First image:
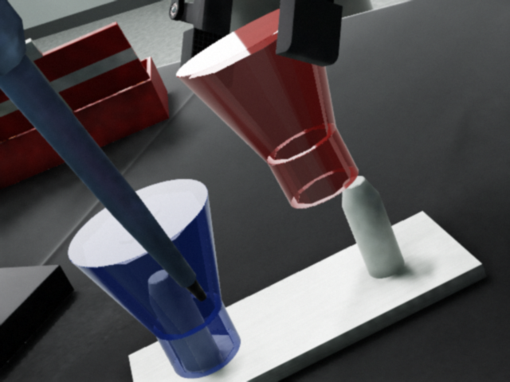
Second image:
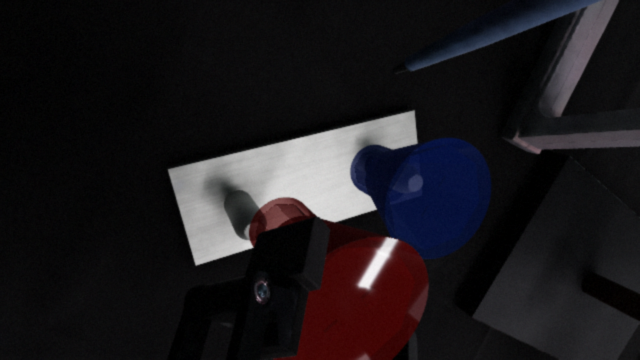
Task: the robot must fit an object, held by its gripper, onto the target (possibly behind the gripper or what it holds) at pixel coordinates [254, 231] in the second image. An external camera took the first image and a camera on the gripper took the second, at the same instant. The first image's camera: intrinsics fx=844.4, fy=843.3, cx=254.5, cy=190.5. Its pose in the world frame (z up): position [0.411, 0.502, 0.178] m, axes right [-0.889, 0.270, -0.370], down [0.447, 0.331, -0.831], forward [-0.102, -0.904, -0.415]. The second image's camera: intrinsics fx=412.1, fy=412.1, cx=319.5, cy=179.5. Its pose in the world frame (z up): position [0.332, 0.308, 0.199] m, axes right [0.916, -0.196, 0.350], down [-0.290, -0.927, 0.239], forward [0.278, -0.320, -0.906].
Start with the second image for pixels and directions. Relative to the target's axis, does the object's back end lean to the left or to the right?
right
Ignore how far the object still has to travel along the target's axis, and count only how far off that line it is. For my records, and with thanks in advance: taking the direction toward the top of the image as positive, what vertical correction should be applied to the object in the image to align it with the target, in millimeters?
-1.2 mm
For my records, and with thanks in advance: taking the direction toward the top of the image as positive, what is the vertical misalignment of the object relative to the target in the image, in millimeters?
+1.2 mm
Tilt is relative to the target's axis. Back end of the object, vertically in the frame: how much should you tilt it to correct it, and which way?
7°, up
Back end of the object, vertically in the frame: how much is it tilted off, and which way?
7°, down
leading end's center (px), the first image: (324, 187)
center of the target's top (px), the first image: (353, 181)
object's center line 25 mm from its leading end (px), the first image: (292, 127)
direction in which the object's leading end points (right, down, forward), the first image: [0.47, 0.83, 0.30]
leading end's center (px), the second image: (280, 227)
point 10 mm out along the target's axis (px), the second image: (259, 240)
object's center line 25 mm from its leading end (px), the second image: (306, 257)
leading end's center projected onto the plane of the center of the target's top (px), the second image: (279, 225)
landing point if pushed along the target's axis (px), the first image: (326, 193)
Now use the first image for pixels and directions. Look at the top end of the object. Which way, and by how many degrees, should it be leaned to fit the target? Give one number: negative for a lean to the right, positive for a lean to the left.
-6°
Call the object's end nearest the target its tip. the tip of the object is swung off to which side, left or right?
right
